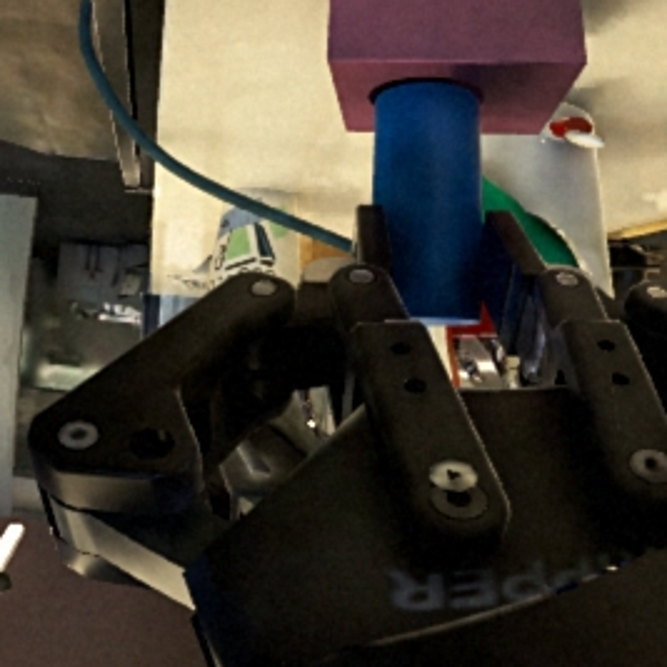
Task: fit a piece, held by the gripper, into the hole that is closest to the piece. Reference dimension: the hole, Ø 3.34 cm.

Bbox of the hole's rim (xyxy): [368, 76, 484, 116]
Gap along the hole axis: 2.1 mm
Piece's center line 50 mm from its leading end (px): (425, 281)
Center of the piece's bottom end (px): (427, 103)

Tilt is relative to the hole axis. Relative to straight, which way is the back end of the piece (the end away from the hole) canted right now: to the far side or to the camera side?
Camera side

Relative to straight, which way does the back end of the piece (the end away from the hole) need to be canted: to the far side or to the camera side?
Far side
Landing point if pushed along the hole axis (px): (427, 95)
